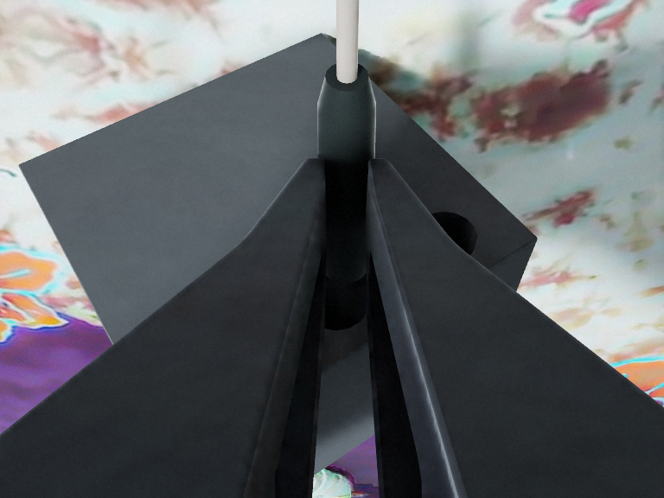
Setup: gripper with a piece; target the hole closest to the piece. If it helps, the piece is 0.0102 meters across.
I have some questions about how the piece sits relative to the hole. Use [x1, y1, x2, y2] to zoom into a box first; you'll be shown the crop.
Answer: [190, 130, 450, 390]
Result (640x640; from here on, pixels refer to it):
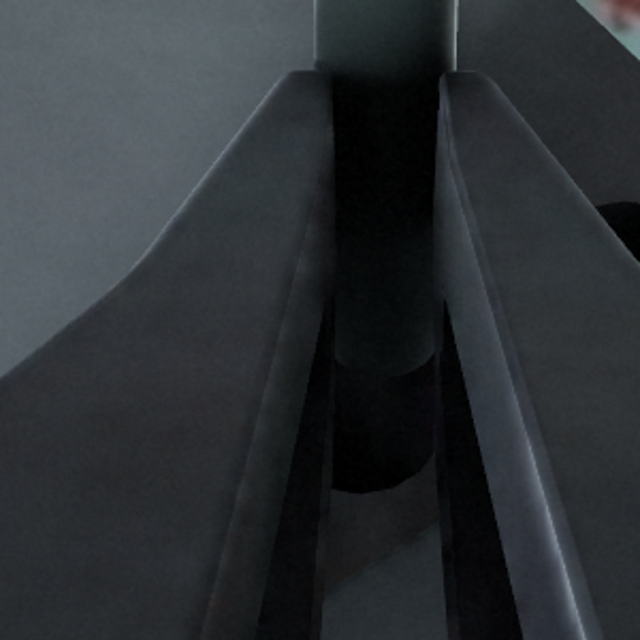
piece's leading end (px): (382, 340)
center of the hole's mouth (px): (360, 421)
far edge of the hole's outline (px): (359, 351)
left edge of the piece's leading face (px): (327, 340)
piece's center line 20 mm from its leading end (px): (383, 188)
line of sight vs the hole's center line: 30°
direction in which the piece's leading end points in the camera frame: [0.01, 0.56, 0.83]
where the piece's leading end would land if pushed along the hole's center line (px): (382, 354)
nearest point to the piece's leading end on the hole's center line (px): (359, 406)
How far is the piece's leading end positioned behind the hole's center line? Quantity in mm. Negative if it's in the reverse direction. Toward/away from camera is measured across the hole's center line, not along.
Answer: 6.2
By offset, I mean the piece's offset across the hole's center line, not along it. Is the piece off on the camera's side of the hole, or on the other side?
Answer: the other side
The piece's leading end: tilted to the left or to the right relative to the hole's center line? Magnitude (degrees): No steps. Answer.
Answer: 0°
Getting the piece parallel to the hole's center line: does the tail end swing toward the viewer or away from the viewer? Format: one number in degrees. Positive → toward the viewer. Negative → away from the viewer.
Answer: -1
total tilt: 1°
